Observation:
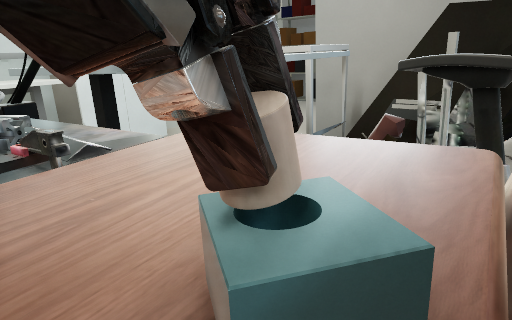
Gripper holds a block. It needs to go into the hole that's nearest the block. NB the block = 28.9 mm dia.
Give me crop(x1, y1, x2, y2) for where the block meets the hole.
crop(160, 70, 390, 300)
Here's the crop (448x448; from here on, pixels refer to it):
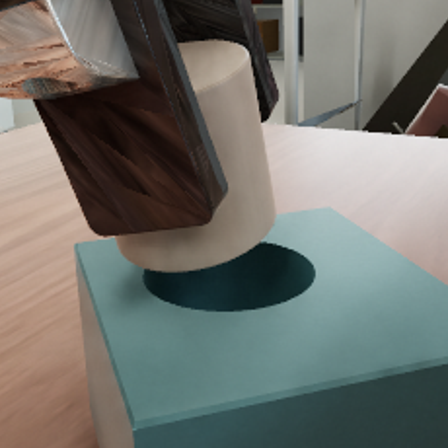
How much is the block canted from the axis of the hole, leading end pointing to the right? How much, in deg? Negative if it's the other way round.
9
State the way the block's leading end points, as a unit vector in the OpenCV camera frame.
[0.21, 0.87, 0.45]
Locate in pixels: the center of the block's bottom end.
(196, 225)
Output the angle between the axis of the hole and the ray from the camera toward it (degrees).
66 degrees
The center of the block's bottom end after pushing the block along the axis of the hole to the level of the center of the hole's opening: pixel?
(198, 268)
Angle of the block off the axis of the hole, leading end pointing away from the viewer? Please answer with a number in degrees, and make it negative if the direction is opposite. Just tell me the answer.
11
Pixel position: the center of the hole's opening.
(228, 271)
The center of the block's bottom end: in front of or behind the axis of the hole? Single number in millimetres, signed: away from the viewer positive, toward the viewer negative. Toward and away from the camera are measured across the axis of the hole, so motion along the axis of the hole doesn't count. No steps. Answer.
2.0
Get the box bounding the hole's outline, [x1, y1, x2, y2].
[143, 239, 315, 311]
